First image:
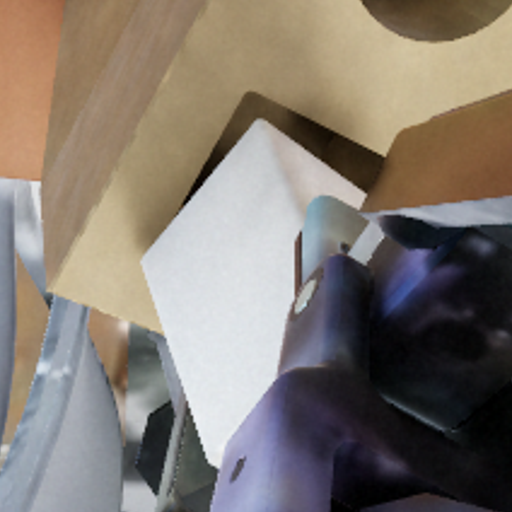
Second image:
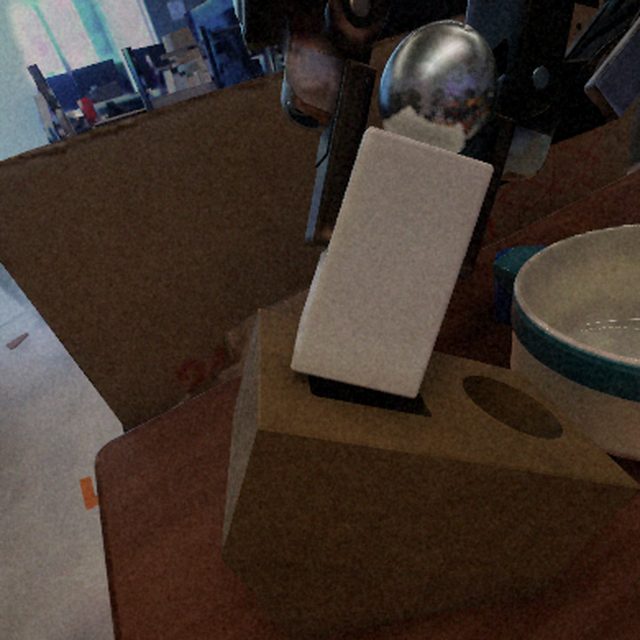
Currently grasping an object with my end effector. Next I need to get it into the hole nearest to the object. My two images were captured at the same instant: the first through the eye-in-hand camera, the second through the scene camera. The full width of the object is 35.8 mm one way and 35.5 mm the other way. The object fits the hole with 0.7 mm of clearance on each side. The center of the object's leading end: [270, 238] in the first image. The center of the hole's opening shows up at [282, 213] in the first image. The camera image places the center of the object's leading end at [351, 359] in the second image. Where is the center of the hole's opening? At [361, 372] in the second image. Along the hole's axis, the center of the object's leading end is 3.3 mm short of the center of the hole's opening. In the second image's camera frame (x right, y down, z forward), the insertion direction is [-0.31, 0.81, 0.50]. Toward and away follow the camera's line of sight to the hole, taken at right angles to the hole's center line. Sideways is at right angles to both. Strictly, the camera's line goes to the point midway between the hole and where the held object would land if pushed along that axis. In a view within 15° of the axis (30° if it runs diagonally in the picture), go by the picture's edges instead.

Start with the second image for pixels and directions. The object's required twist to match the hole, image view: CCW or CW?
CCW
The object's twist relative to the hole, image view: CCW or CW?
CW
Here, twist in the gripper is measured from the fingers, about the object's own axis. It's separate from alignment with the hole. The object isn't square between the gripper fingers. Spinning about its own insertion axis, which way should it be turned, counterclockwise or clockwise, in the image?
counterclockwise
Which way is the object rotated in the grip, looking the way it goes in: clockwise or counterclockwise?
clockwise
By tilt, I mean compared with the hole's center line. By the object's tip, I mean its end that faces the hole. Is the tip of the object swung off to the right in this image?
Yes.
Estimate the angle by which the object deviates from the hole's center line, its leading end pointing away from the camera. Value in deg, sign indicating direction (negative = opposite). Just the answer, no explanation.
-0.9
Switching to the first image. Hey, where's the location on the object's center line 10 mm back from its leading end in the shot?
[280, 264]
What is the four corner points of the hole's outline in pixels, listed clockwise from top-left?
[247, 88], [410, 169], [313, 323], [150, 258]
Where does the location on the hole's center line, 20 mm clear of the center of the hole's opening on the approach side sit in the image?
[311, 262]
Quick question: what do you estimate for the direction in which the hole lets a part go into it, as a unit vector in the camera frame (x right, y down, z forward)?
[-0.23, -0.39, 0.89]
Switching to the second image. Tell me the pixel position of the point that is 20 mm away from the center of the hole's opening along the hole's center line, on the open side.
[385, 314]
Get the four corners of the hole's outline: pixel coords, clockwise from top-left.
[299, 333], [397, 356], [434, 418], [311, 395]
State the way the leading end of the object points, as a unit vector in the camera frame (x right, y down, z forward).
[-0.26, 0.84, 0.48]
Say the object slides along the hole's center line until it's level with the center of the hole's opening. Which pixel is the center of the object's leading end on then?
[347, 368]
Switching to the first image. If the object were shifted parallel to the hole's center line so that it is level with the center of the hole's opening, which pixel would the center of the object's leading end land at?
[266, 230]
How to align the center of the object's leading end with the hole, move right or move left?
right
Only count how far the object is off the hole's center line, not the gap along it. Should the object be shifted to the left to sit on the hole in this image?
No
